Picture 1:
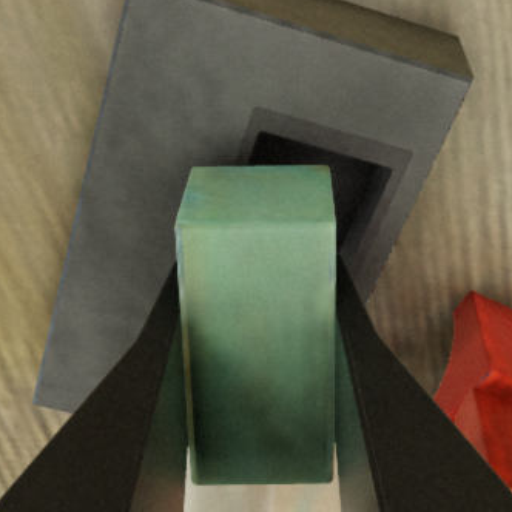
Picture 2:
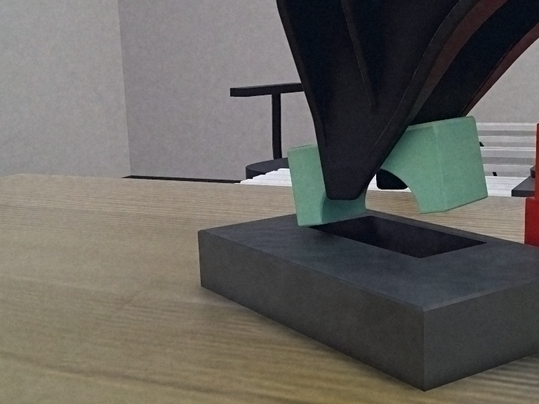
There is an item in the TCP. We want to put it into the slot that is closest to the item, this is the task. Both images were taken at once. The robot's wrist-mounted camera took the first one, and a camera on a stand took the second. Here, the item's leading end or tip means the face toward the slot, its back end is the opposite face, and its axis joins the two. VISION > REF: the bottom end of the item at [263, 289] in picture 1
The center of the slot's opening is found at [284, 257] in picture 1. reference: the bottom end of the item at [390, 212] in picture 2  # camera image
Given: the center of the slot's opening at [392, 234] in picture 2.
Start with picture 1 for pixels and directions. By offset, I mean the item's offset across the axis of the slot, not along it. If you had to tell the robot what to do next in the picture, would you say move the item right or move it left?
I'd say move it right.
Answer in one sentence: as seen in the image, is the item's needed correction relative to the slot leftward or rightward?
Its needed correction is rightward.
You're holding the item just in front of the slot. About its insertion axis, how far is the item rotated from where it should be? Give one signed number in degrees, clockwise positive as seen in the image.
-18.4°
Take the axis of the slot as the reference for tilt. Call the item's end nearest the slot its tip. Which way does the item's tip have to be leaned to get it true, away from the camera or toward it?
Toward
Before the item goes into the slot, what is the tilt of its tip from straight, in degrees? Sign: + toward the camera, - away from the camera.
-10.8°
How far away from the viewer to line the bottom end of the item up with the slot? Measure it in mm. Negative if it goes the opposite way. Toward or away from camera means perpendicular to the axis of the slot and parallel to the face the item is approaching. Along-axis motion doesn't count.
-3
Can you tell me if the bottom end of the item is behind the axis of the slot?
yes
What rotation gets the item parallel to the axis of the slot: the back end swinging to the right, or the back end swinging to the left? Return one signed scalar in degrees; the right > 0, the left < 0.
-0.5
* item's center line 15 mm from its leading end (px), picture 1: [261, 325]
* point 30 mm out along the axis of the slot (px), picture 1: [280, 348]
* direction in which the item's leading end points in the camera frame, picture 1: [-0.01, -0.33, 0.94]
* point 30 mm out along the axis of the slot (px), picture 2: [391, 151]
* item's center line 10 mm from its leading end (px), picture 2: [386, 184]
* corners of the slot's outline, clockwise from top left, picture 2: [307, 227], [370, 215], [488, 242], [419, 258]
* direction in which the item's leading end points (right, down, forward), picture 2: [0.17, 0.98, 0.05]
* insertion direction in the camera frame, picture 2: [0.04, 0.98, 0.19]
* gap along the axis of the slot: 9 mm
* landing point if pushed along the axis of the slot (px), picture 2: [391, 237]
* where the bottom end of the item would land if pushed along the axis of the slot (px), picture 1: [265, 264]
